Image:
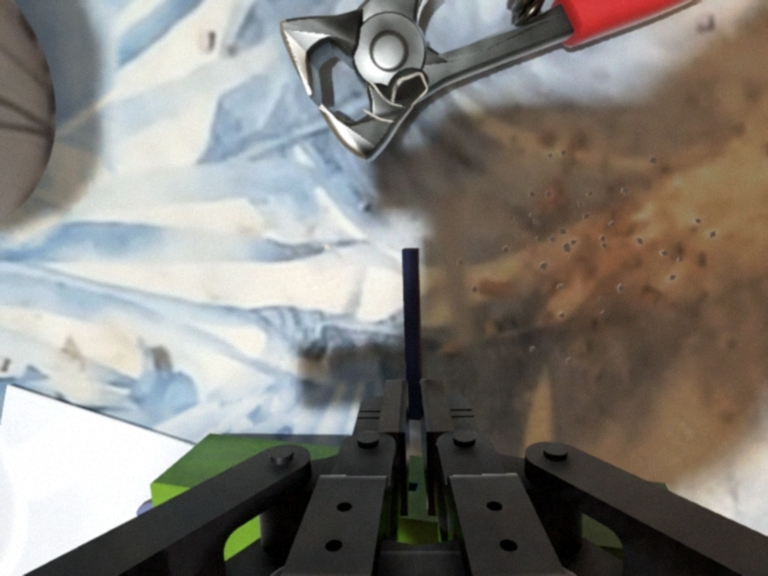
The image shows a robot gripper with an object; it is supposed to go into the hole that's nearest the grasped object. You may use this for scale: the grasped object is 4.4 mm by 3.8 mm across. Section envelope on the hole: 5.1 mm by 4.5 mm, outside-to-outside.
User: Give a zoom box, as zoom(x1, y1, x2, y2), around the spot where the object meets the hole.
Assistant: zoom(270, 280, 510, 520)
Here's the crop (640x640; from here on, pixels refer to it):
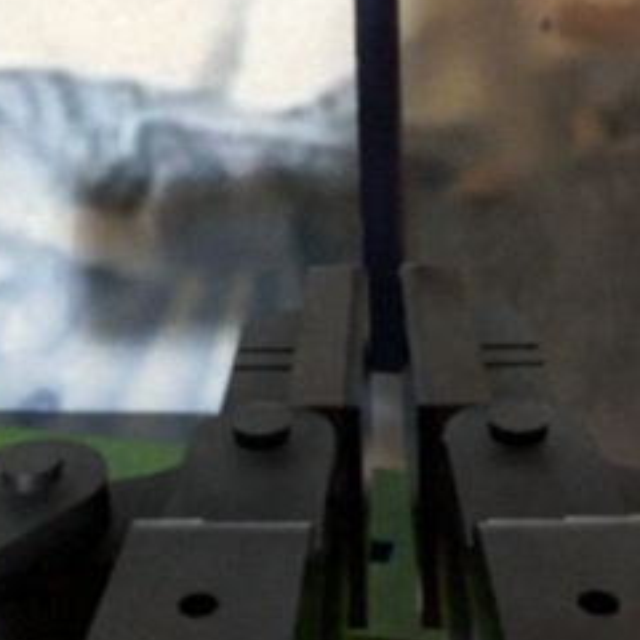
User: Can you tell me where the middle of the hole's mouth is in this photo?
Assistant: (370, 550)
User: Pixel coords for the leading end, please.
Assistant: (385, 367)
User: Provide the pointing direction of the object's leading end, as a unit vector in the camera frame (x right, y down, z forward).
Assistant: [0.04, 0.98, 0.20]
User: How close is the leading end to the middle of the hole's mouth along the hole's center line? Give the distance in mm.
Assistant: 25.3 mm
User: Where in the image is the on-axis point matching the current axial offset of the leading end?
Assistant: (367, 357)
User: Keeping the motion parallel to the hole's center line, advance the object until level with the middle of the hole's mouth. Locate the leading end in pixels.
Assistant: (388, 563)
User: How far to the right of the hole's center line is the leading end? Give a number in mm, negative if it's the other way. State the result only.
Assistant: 2.1
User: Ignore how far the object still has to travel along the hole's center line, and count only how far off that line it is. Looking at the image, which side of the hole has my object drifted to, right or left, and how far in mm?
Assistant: Right, 2.1 mm
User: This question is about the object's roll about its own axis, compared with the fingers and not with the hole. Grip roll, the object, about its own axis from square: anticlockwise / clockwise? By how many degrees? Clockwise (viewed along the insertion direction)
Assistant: Hard to tell from this view: probably between 33° clockwise and 4° clockwise. I'd look again from closer, or from another side.
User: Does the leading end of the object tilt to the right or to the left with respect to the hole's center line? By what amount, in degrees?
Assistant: Right, 1°
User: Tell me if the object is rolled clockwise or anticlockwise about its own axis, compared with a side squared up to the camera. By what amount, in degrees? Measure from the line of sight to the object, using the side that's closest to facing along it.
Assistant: Unclear from this view: somewhere between 28° clockwise and 1° anticlockwise. A closer look or another angle would help.
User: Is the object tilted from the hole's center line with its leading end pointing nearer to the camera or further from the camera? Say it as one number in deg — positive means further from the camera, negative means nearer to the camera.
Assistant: -1
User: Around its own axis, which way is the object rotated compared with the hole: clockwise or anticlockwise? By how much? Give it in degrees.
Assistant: Hard to tell from this view: probably between 19° clockwise and 10° anticlockwise. A closer look or another angle would help.
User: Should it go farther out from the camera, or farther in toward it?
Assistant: Farther out from the camera, 2.6 mm.
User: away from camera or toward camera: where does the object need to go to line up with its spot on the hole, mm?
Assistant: away from camera, 2.6 mm
